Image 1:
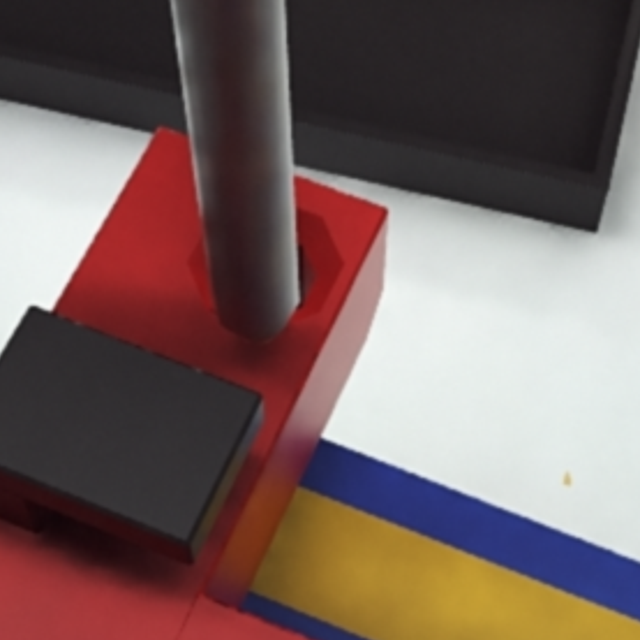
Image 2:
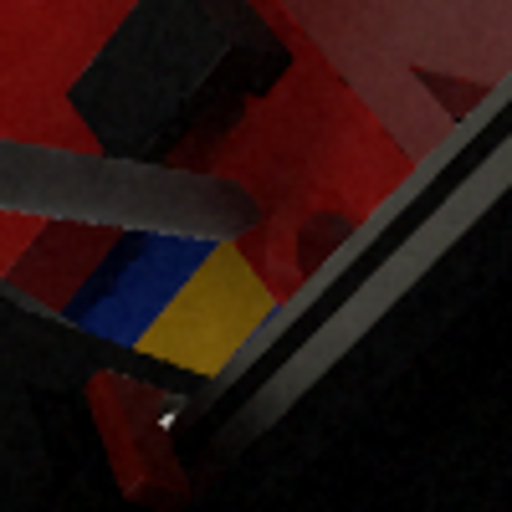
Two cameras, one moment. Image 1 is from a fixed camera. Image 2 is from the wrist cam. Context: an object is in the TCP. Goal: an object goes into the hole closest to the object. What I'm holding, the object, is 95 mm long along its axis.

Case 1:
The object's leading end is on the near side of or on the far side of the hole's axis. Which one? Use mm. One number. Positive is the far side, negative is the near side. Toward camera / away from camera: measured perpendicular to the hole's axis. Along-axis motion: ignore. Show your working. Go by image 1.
Image 1: leading end at (258, 333), hole at (265, 263)
Image 2: leading end at (254, 215), hole at (314, 247)
Let g be the gap along the axis, d the offset away from image 1's camera, and s the offset to the right in image 1
s ≈ -0.9 mm
In image 1 it looks -5.3 mm out along the axis: 0.51 g + 0.86 d + 0.01 s = -5.3
In image 2 it looks 6.1 mm out along the axis: 0.59 g - 0.79 d + 0.17 s = 6.1
Solving: g = 1.3 mm, d = -6.9 mm
Final answer: -6.9
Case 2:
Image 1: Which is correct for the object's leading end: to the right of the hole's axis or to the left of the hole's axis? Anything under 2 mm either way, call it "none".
none
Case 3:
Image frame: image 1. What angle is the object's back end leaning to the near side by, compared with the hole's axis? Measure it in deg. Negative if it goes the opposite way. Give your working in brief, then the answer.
If it were straight, the object would be seen about 29° from end-on
It's seen about 30° from end-on
Its back end leans 30 - 29 = 1° to the far side, so its leading end points to the near side
Final answer: -1
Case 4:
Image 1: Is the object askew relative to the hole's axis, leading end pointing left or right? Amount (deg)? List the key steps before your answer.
Leading end at (258, 333)
30 mm back along its center line: (235, 87)
If it were straight, that would be at (242, 95)
The difference has a component of 6.2 px left
At about 16.63 px/mm, that's 6.2 / 16.63 = 0.4 mm
Its back end leans asin(0.4 / 30) = 1° that way, so its leading end points right
Final answer: 1° right
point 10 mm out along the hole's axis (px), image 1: (261, 192)
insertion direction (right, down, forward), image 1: [-0.02, 0.50, 0.86]
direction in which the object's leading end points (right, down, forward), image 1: [-0.01, 0.52, 0.85]
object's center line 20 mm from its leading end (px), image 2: (125, 194)
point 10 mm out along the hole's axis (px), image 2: (250, 238)
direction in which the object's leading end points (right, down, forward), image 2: [0.71, 0.21, 0.68]
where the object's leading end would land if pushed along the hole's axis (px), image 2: (262, 216)
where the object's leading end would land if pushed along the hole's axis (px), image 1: (258, 341)
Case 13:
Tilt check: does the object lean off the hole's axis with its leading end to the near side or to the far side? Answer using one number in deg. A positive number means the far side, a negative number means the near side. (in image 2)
1
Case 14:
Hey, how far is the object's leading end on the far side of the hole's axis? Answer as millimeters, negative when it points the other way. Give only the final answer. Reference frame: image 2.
6.6
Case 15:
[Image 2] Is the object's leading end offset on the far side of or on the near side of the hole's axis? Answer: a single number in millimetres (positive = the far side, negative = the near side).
6.6
